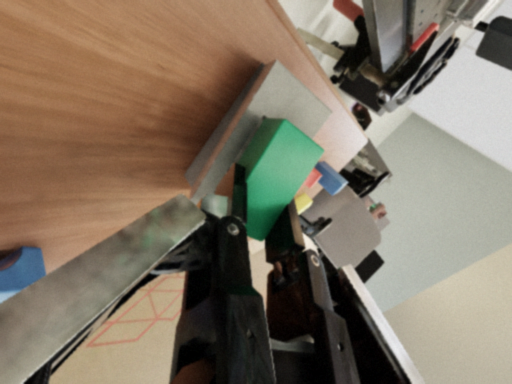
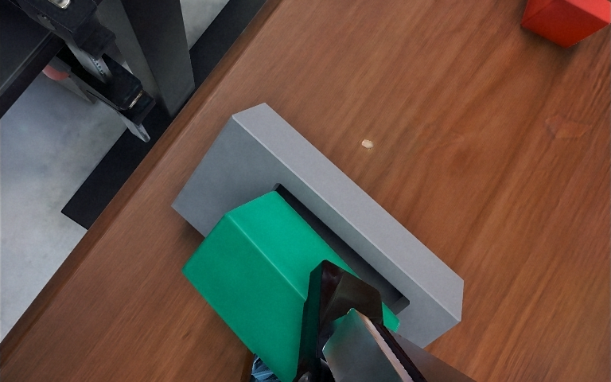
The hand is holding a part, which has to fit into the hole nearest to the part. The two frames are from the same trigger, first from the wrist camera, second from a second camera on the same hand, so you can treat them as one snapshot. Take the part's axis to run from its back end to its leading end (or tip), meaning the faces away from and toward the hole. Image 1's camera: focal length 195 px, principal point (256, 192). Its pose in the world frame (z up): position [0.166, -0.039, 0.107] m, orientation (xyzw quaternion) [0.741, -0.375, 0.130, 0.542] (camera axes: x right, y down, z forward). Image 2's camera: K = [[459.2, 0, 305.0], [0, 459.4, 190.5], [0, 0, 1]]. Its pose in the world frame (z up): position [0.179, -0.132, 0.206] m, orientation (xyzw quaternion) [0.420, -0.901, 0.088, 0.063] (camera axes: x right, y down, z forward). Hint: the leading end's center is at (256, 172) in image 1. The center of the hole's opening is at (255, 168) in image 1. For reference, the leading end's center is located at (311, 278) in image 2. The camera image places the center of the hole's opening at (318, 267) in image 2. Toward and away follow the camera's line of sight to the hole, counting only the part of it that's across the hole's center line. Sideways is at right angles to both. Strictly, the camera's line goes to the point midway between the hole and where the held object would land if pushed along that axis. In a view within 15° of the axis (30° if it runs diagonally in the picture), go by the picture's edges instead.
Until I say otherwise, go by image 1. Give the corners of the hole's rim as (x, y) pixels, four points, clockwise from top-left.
(263, 114), (299, 141), (248, 211), (212, 194)
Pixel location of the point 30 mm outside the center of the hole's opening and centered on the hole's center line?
(265, 187)
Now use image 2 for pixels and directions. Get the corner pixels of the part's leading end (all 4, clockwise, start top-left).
(274, 188), (403, 321), (347, 366), (231, 240)
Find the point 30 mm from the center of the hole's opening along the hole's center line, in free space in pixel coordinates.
(286, 315)
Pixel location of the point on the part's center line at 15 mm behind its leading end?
(291, 297)
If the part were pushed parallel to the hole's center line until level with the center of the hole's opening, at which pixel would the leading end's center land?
(318, 267)
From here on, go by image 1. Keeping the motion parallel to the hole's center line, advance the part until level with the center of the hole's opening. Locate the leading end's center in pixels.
(254, 168)
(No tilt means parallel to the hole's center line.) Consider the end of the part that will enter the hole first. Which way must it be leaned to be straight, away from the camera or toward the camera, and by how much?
Toward the camera, 2.8°
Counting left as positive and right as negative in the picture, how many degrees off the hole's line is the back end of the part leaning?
-7.3°
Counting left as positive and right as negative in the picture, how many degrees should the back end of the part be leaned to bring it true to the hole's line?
7.3°
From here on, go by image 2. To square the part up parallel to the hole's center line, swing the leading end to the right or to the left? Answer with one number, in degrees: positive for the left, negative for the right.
7.4
